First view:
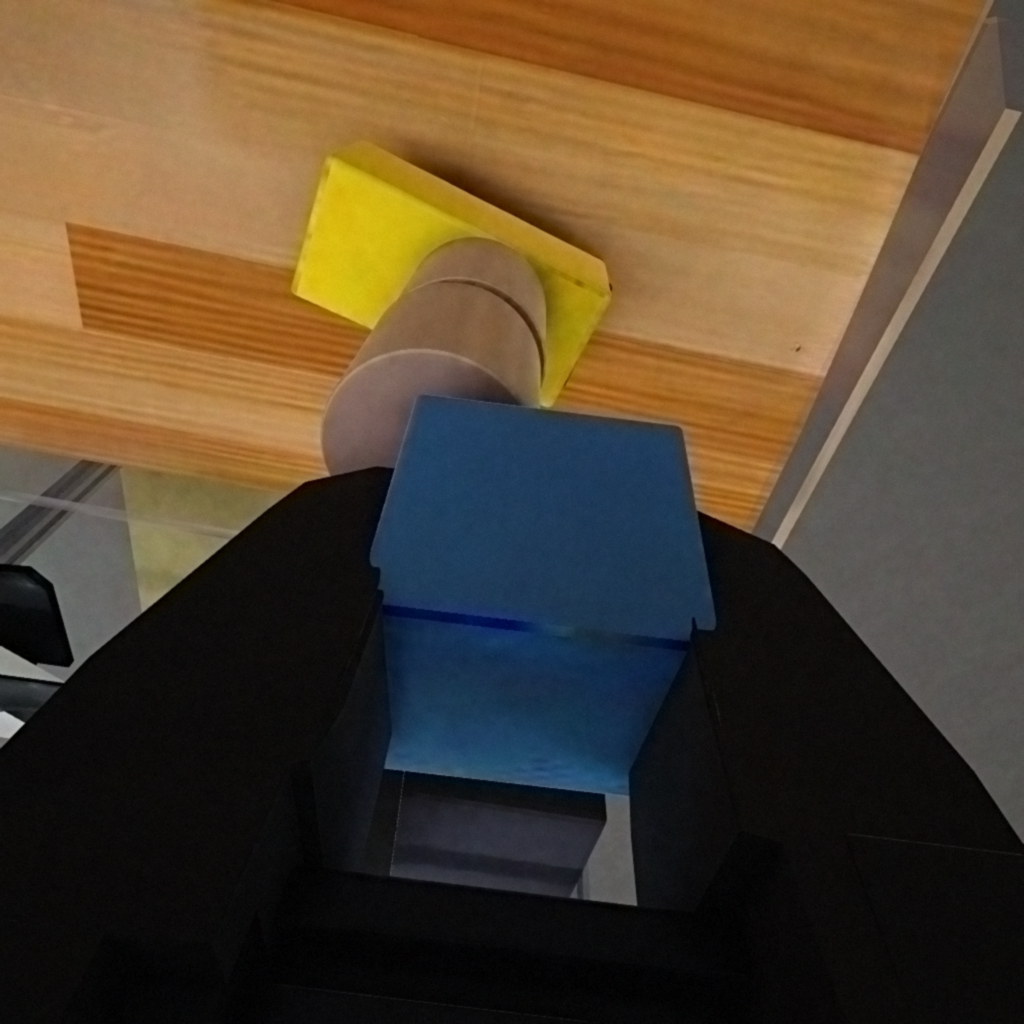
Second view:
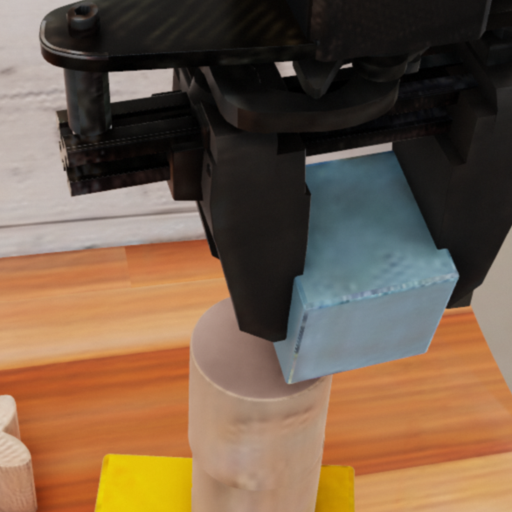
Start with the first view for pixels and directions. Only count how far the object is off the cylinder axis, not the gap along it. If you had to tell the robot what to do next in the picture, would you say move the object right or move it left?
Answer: I'd say move it left.

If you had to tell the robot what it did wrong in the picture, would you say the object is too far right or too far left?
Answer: I'd say it's too far right.

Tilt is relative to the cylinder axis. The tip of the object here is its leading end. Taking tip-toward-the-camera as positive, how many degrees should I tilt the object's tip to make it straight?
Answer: -11.4 degrees

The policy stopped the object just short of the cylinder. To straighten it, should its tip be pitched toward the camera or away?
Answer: Its tip should be pitched away from the camera.
